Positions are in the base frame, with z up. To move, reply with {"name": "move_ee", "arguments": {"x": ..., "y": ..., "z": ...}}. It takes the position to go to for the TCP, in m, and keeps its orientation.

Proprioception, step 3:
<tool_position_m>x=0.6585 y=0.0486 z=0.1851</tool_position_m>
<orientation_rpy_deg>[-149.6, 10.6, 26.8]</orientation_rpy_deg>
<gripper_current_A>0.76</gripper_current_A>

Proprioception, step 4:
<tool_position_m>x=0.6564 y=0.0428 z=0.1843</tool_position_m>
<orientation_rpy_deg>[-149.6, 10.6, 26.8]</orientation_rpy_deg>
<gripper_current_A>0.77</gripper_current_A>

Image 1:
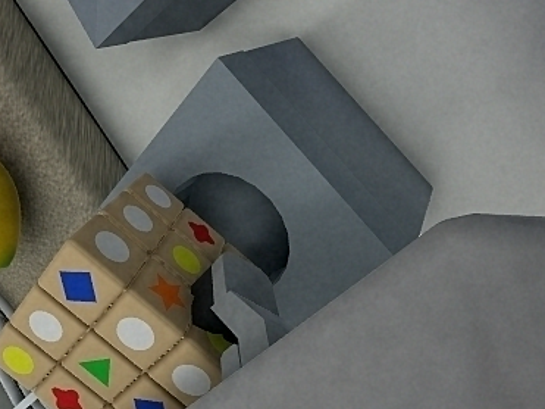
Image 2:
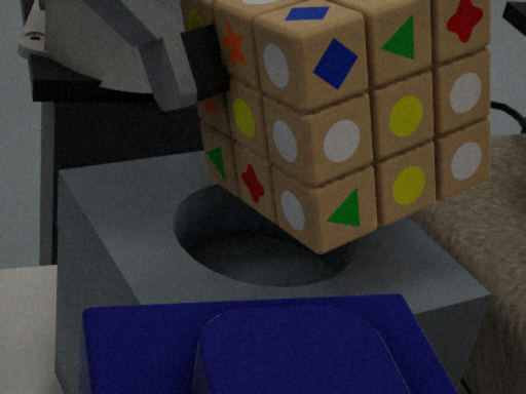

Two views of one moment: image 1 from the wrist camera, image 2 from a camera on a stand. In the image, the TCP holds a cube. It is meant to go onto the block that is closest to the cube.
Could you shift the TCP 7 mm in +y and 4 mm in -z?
{"name": "move_ee", "arguments": {"x": 0.6564, "y": 0.0498, "z": 0.1803}}
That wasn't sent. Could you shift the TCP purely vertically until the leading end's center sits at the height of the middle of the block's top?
{"name": "move_ee", "arguments": {"x": 0.6564, "y": 0.0428, "z": 0.1673}}
